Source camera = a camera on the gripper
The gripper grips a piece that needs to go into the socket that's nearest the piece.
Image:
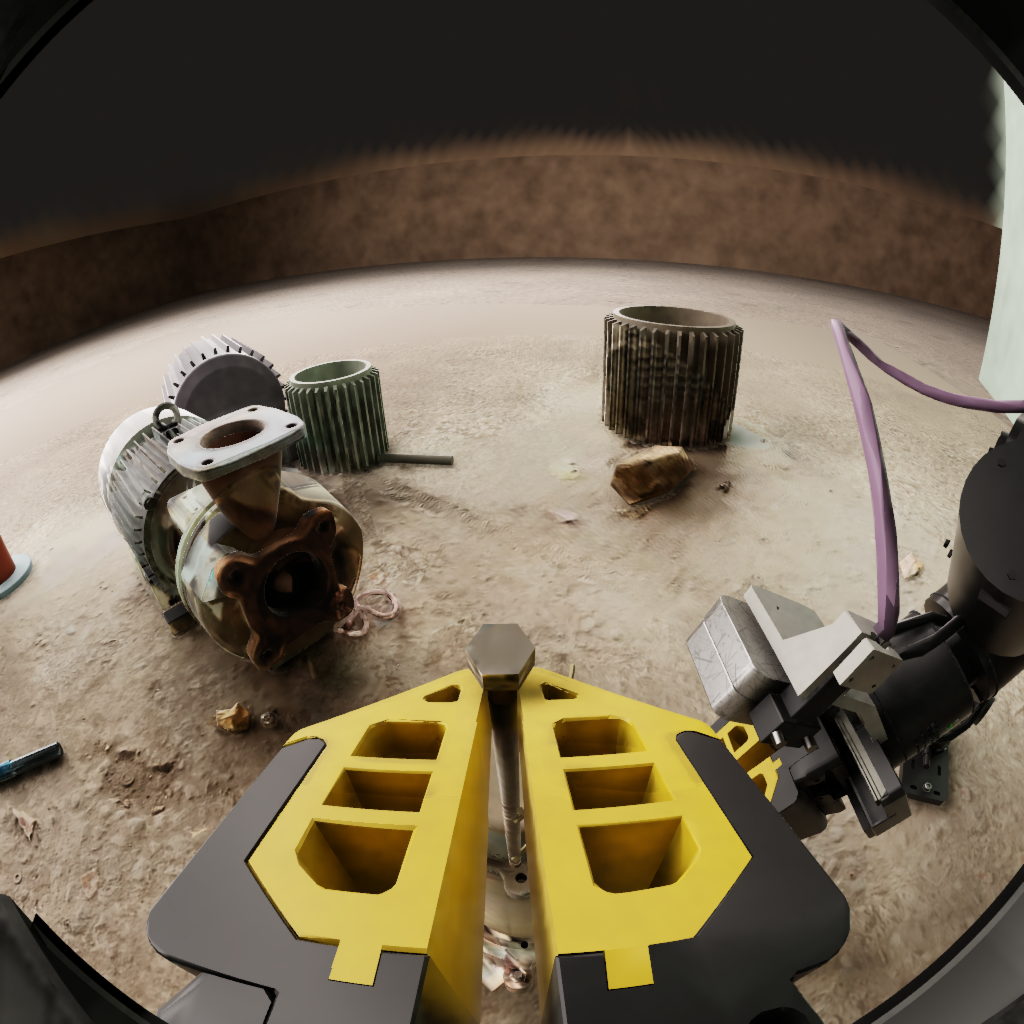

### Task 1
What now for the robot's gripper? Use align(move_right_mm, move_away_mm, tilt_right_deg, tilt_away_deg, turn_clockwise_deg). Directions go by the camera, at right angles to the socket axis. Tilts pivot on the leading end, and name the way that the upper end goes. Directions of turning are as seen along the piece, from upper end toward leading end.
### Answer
align(2.3, 4.3, 0, 11, 0)
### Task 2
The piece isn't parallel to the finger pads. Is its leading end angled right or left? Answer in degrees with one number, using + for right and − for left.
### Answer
0.0
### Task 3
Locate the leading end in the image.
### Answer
[515, 863]
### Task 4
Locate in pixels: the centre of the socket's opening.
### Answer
[521, 878]
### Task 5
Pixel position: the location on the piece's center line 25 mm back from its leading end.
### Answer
[514, 853]
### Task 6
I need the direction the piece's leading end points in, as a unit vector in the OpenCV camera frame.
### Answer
[0.02, 0.75, 0.67]
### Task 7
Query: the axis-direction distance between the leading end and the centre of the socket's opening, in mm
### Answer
34.9
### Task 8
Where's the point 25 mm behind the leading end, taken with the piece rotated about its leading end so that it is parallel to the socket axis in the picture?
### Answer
[513, 842]
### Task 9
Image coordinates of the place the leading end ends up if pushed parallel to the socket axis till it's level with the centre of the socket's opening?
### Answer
[517, 885]
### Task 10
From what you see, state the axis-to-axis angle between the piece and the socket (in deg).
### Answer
10.8
